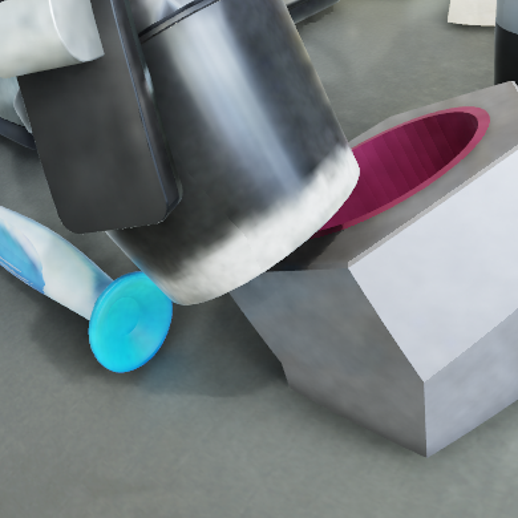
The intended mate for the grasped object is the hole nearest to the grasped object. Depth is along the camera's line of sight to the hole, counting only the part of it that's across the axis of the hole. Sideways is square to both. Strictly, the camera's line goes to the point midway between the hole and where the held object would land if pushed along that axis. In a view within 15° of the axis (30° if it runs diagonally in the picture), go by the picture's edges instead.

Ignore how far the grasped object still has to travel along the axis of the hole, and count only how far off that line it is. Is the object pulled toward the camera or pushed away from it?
pulled
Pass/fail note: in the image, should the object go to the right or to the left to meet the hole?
To the right
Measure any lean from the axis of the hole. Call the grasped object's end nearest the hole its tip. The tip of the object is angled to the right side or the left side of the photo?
It is angled to the right side.
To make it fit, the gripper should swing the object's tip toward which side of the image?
Left
